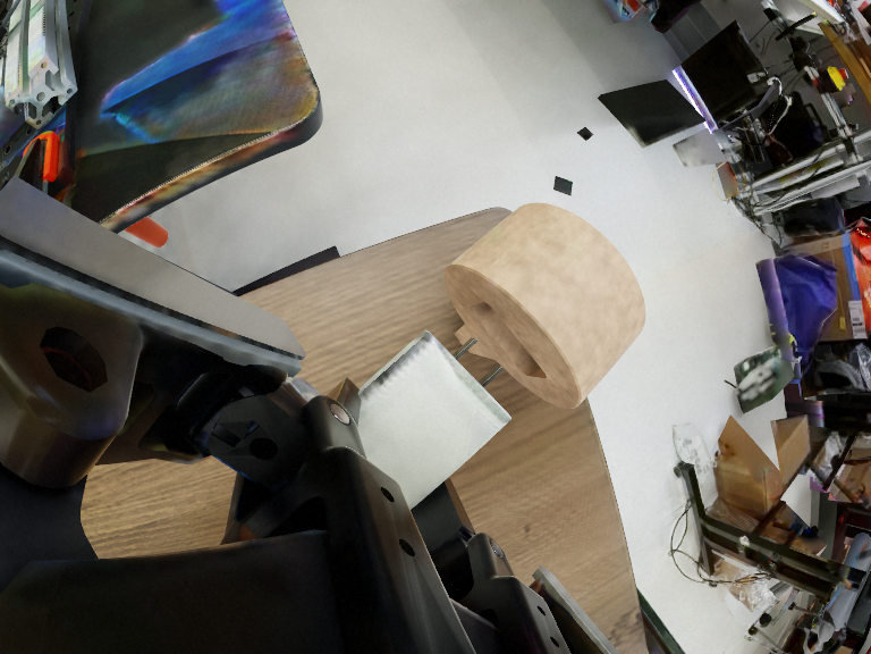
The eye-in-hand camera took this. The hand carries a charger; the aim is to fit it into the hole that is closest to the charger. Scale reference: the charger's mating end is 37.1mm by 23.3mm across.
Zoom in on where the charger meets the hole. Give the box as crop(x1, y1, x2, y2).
crop(310, 80, 730, 500)
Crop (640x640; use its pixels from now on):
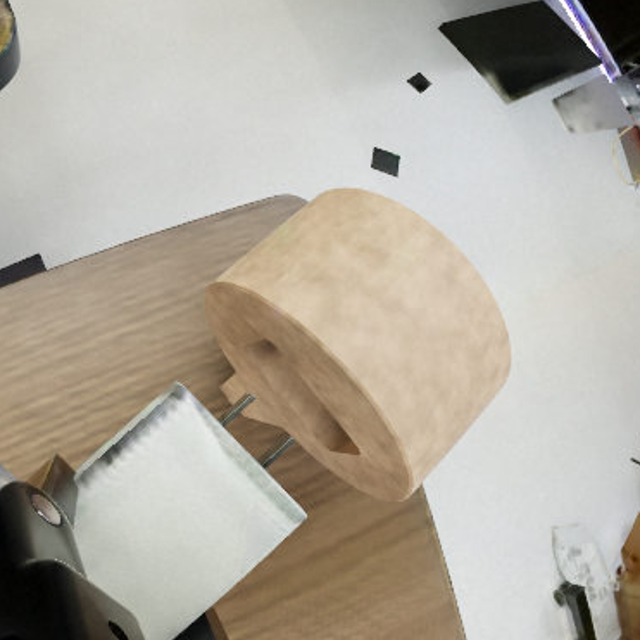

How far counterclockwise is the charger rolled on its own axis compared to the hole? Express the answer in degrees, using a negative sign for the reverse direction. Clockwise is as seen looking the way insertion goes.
1

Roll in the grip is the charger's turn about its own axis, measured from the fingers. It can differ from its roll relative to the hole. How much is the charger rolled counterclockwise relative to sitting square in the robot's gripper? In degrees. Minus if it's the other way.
7

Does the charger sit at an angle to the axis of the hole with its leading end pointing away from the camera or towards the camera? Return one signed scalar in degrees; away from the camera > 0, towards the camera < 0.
-6

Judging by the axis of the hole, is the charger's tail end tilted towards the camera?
no

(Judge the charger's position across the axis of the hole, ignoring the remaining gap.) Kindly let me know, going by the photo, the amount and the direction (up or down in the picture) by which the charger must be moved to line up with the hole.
Down, 2 mm

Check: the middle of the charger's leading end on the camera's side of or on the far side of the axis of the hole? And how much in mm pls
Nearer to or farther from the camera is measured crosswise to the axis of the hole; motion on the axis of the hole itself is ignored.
camera's side, 25 mm

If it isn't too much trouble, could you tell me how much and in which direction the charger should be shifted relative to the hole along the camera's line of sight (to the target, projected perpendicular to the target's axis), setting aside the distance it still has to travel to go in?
25 mm away from the camera
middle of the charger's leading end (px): (271, 416)
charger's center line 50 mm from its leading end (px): (95, 576)
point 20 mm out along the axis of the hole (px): (244, 452)
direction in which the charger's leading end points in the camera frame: [0.74, -0.67, 0.07]
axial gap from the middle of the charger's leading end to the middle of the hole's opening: 14 mm
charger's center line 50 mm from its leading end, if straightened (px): (90, 579)
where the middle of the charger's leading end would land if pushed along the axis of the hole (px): (319, 370)
